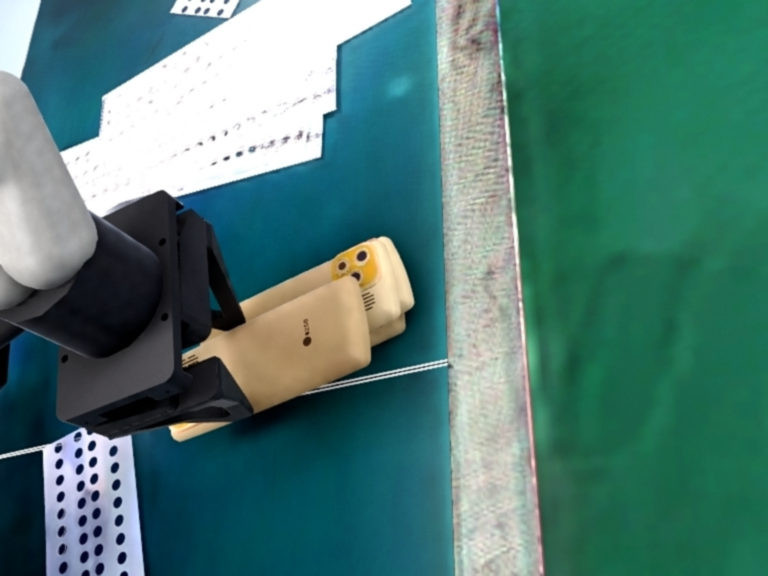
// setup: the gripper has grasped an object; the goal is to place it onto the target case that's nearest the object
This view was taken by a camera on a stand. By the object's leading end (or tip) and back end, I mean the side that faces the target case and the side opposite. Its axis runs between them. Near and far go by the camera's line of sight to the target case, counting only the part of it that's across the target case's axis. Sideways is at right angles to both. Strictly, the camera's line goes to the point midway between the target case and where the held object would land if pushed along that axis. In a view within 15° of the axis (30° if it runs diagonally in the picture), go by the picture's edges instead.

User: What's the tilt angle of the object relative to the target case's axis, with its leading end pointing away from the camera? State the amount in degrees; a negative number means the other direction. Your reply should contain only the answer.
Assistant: -1

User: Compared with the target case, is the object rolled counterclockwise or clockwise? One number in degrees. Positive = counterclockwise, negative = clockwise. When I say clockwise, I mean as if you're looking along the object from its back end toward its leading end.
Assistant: -2

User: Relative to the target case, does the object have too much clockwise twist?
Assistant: Yes.

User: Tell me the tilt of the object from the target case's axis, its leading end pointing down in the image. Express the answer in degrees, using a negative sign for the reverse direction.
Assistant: -1

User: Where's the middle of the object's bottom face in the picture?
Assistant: (264, 362)

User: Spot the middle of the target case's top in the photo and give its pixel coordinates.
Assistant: (287, 316)

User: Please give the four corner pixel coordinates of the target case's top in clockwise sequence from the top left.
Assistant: (198, 324), (373, 236), (390, 306), (204, 392)

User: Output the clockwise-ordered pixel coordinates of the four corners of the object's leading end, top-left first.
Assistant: (171, 361), (358, 273), (375, 363), (174, 447)

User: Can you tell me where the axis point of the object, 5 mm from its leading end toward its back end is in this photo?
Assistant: (258, 359)

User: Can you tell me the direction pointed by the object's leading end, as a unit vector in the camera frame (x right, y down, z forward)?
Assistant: [0.51, 0.37, 0.78]

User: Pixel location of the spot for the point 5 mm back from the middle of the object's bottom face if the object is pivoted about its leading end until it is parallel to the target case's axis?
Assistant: (259, 359)
